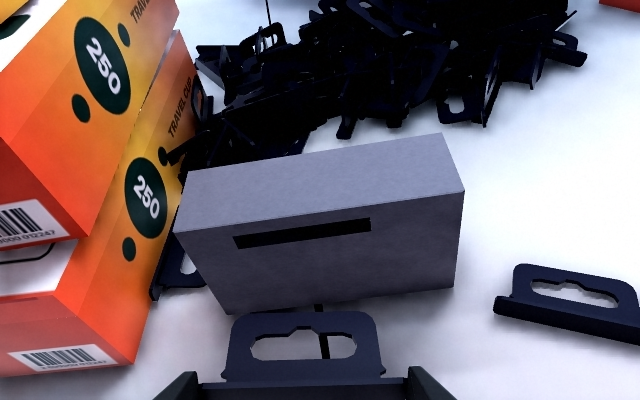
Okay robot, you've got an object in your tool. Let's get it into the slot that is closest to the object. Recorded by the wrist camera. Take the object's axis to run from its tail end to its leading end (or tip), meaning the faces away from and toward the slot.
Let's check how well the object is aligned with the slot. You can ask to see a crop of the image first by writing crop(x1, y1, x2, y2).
crop(150, 100, 450, 400)
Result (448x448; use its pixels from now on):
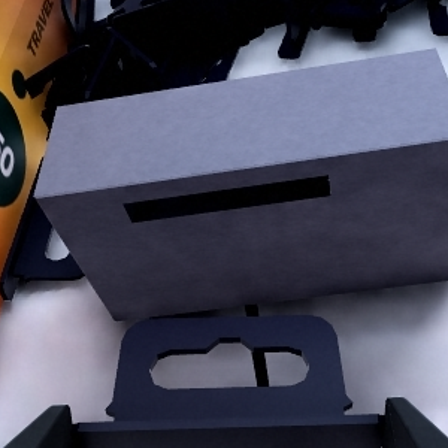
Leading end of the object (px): (229, 319)
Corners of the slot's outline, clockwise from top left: (122, 204), (328, 175), (330, 195), (132, 223)
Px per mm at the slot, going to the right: 4.5
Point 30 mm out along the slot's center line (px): (228, 320)
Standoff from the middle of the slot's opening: 28 mm
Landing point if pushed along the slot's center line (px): (228, 208)
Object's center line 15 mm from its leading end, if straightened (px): (231, 394)
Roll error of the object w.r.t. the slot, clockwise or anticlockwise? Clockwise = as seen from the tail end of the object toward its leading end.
Clockwise
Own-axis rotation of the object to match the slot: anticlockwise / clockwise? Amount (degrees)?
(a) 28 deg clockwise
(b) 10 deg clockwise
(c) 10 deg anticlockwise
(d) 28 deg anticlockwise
c
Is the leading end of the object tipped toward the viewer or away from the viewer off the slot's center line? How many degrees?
7 deg away
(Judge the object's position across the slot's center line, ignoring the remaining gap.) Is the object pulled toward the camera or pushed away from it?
pushed
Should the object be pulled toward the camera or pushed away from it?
pulled
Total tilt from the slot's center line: 7 deg
